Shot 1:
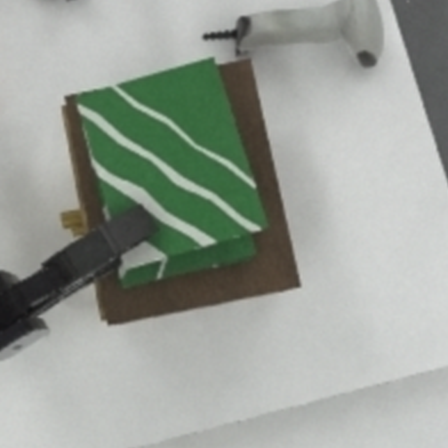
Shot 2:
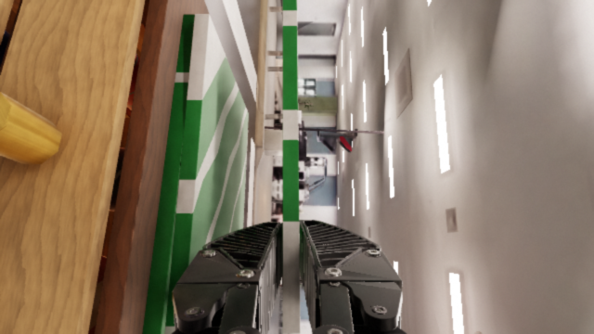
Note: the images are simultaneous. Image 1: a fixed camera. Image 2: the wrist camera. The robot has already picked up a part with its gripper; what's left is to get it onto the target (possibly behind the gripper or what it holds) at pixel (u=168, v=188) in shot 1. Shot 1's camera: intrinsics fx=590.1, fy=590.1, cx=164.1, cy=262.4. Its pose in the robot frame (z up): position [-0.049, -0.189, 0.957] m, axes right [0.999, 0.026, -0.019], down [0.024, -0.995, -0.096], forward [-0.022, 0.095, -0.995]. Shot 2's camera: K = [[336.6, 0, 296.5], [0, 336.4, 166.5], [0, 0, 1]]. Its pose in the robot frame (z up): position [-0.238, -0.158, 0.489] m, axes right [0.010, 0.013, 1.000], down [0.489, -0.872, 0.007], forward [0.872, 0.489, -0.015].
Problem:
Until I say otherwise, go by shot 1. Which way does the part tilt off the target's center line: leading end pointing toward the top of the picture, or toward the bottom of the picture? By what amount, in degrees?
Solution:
down, 1°

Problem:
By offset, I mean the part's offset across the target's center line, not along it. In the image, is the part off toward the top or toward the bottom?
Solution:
Top

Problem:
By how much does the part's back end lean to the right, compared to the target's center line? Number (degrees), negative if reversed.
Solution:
1

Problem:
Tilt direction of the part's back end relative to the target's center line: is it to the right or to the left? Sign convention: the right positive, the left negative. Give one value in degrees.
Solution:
1

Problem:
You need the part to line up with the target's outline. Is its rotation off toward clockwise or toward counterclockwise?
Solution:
It's off toward counterclockwise.

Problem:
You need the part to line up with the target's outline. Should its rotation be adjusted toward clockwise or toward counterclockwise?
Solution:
It should be adjusted toward clockwise.
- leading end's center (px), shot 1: [170, 162]
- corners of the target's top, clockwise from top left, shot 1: [81, 124], [212, 91], [256, 253], [122, 288]
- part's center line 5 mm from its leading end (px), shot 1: [170, 160]
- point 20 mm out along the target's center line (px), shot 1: [167, 183]
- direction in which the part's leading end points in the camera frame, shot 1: [0.01, 0.12, 0.99]
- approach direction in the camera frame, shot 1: [0.02, 0.10, 1.00]
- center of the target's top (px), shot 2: [227, 192]
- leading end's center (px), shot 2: [286, 173]
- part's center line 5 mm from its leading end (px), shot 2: [294, 173]
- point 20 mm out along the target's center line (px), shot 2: [261, 193]
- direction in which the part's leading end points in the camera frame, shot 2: [-1.00, 0.01, 0.00]
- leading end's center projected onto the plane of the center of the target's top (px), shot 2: [230, 173]
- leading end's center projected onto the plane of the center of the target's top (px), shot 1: [170, 172]

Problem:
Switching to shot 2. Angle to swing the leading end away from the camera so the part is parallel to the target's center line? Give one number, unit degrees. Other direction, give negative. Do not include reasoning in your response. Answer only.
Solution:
1
